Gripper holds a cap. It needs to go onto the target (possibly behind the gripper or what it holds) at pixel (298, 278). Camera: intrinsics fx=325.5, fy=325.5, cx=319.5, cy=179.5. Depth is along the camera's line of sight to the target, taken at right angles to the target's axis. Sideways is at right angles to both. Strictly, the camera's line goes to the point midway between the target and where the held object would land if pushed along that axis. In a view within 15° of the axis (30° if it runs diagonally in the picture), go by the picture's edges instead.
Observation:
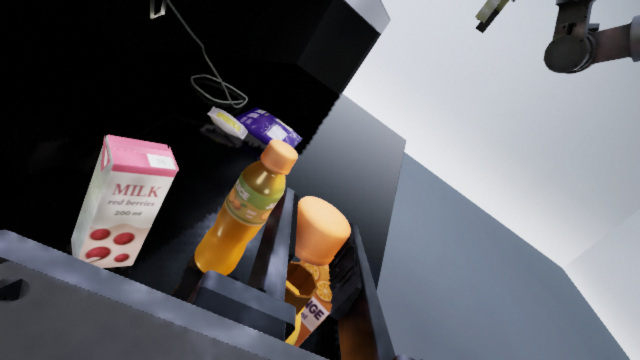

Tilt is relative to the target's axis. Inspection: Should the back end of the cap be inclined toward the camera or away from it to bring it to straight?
The back end should be inclined 2° toward the camera.
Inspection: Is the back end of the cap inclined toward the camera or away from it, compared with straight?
The back end is inclined 2° away from the camera.
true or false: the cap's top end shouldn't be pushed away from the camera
true
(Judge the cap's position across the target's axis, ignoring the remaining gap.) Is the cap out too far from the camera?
No
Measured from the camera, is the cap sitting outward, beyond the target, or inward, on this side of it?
Inward
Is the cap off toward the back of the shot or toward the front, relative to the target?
Toward the front
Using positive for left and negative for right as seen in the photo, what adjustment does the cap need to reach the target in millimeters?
-9 mm
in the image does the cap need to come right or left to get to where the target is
right
